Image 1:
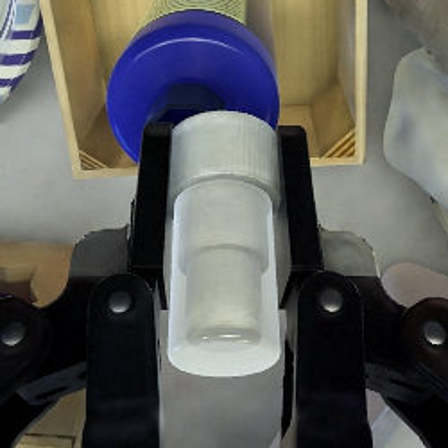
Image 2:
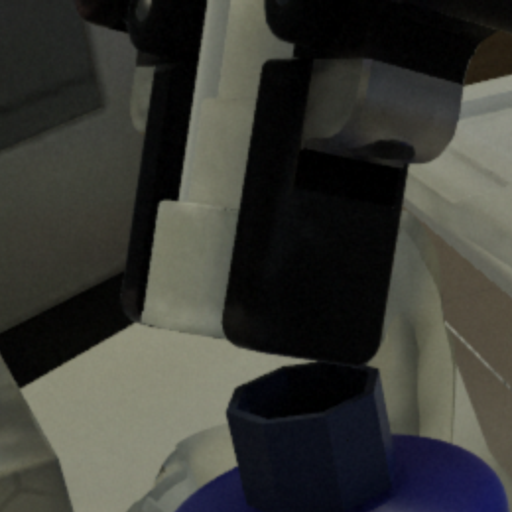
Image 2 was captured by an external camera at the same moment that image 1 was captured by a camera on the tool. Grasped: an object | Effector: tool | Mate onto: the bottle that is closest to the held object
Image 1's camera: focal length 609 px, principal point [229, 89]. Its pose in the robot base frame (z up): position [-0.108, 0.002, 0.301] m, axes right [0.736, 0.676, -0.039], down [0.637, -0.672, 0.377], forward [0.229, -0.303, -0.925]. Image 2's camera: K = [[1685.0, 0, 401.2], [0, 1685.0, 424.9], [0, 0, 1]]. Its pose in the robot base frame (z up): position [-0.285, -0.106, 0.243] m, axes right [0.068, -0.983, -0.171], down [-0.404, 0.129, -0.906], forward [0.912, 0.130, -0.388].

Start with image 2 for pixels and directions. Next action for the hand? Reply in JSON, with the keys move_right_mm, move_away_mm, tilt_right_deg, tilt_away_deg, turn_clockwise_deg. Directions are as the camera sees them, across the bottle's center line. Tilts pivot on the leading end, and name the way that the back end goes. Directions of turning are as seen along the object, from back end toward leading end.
{"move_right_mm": 6.9, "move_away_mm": -7.7, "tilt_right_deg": -21, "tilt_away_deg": -16, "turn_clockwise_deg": 0}
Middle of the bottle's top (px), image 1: [185, 140]
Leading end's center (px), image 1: [222, 146]
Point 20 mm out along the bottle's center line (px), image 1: [175, 180]
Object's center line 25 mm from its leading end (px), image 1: [223, 237]
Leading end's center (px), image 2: [239, 337]
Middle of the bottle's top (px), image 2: [302, 389]
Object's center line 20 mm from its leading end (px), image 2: [260, 194]
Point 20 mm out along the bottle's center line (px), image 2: [273, 252]
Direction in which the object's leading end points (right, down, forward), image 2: [-0.15, 0.98, 0.09]
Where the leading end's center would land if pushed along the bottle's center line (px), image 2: [249, 381]
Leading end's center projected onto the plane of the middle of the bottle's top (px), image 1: [224, 134]
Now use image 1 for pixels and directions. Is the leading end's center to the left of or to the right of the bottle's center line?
Right
